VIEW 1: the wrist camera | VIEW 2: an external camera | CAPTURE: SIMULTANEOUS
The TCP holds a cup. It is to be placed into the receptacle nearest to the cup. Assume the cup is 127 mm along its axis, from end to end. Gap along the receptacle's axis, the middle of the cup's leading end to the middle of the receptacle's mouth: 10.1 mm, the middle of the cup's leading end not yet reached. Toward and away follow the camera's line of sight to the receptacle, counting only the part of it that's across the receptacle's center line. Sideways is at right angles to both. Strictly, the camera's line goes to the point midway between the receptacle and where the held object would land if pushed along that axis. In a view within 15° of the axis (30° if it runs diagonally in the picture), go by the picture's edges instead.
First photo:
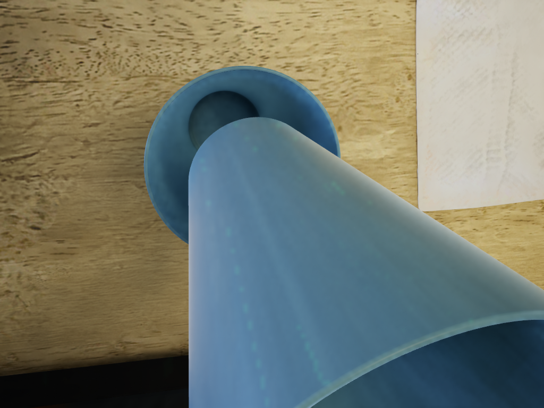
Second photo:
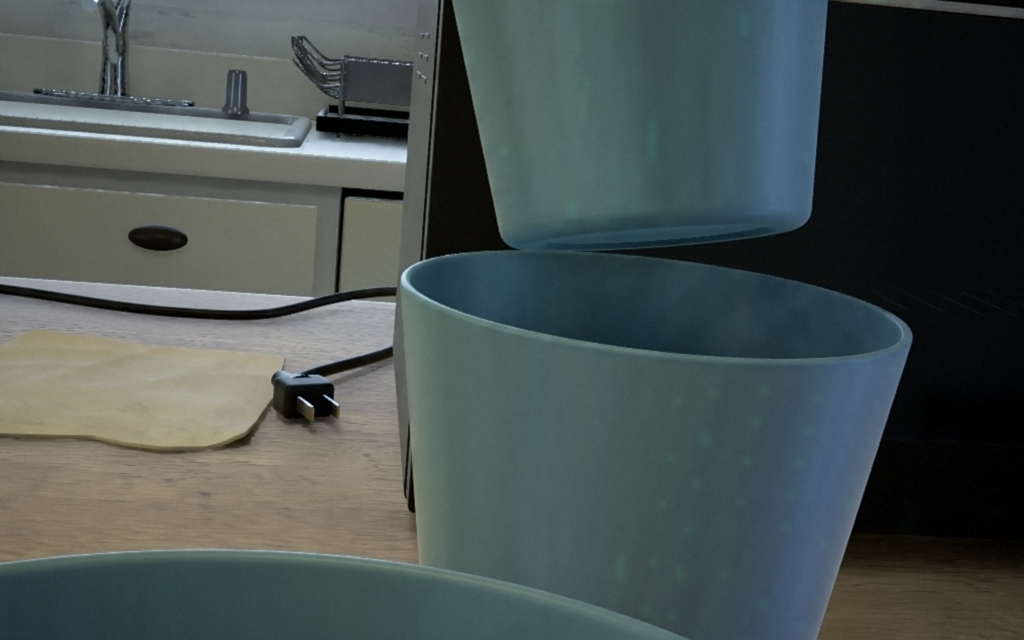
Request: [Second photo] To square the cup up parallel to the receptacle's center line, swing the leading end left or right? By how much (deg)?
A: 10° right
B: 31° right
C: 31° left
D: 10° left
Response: D
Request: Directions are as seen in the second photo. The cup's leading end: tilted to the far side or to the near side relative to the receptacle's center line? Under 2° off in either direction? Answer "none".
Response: near side
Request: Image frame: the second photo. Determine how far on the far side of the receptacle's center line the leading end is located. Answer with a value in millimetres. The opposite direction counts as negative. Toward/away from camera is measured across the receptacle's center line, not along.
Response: -0.2
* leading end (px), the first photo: (250, 174)
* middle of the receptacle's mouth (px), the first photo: (246, 169)
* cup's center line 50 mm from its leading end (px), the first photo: (289, 244)
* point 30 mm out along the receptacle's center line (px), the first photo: (255, 188)
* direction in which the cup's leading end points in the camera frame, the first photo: [-0.29, -0.52, 0.80]
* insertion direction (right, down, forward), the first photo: [-0.18, -0.31, 0.93]
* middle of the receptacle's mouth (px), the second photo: (652, 296)
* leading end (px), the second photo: (654, 238)
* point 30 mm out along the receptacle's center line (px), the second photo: (672, 123)
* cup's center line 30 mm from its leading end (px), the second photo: (643, 65)
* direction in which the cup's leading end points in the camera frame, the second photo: [0.06, 1.00, -0.01]
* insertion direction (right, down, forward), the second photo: [-0.09, 0.97, 0.21]
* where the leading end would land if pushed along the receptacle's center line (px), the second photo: (647, 295)
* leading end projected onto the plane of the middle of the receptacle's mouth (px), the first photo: (247, 169)
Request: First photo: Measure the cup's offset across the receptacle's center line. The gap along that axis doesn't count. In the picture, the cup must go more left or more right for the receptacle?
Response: More left
